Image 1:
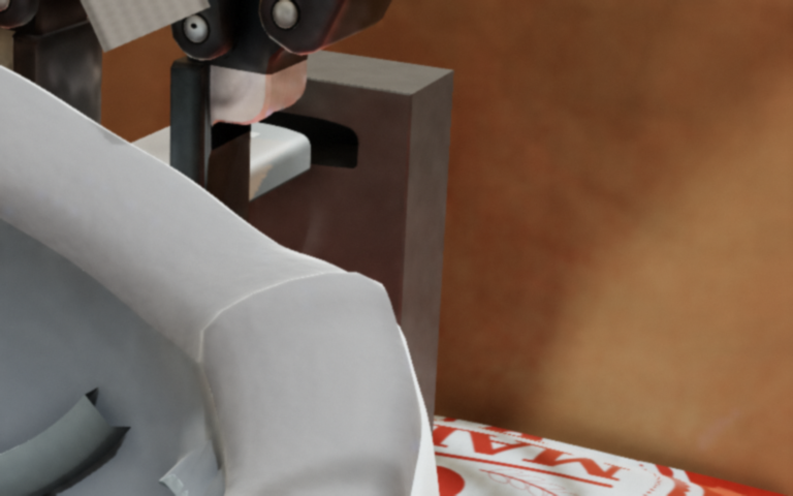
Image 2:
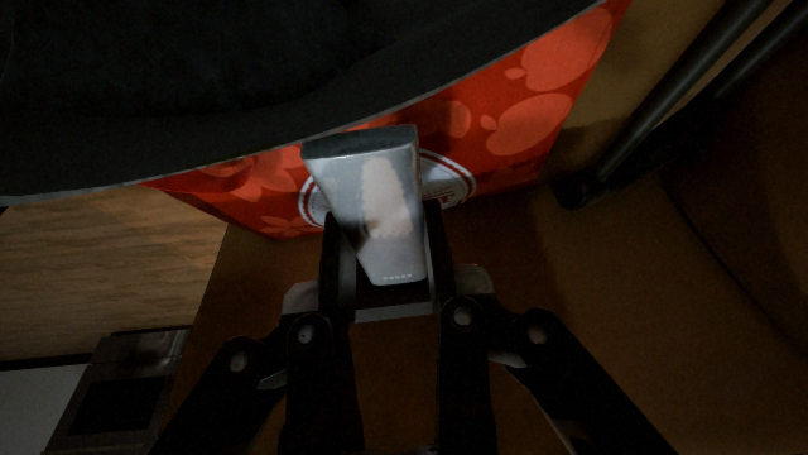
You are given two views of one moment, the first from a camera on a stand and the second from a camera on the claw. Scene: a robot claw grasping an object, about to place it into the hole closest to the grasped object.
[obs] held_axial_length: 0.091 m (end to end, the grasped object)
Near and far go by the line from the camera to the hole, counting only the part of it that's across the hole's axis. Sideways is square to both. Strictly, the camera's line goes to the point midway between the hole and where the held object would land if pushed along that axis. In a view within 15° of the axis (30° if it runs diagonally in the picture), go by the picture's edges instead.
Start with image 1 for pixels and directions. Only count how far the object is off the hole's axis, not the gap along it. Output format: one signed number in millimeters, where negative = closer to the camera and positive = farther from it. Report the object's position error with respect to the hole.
4.4
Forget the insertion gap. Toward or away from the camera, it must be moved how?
Toward the camera
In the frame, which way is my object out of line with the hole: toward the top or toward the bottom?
top
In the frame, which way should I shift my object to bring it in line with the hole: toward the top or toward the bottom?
bottom
